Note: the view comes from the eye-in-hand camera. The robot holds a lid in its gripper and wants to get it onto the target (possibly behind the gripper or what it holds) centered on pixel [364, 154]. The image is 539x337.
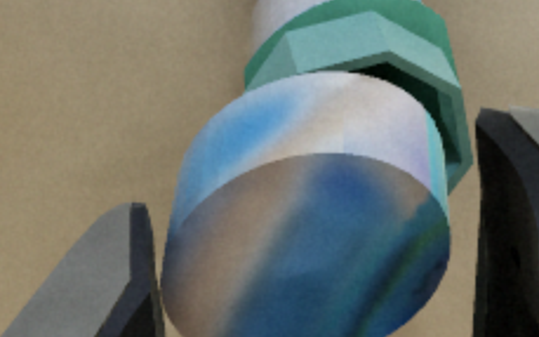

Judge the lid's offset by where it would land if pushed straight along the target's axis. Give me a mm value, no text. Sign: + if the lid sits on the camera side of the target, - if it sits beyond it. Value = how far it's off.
2.0
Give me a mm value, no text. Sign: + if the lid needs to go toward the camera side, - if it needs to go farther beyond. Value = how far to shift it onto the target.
-2.0
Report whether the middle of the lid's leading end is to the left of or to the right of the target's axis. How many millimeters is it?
left, 6.9 mm
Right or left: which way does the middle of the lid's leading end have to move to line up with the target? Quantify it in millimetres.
right, 6.9 mm
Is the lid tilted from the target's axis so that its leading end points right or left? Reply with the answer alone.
right
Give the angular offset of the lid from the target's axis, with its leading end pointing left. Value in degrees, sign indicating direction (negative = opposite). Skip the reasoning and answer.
-9.7
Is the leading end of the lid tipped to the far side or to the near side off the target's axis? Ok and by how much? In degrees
near side, 7.9°
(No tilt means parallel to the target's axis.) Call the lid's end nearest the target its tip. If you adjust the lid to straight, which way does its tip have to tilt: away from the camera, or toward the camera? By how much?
Away from the camera, 7.9 degrees
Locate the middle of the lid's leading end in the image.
(309, 179)
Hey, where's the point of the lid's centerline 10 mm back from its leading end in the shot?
(311, 242)
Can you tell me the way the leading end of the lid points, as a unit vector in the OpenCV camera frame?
[-0.11, -0.58, 0.81]
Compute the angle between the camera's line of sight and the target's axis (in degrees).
33.2°
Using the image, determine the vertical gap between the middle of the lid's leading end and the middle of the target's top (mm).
4.6 mm
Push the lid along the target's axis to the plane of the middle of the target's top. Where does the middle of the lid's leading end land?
(304, 159)
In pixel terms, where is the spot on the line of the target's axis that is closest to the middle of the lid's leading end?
(371, 175)
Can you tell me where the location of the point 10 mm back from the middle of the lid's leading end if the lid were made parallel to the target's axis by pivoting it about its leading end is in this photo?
(323, 229)
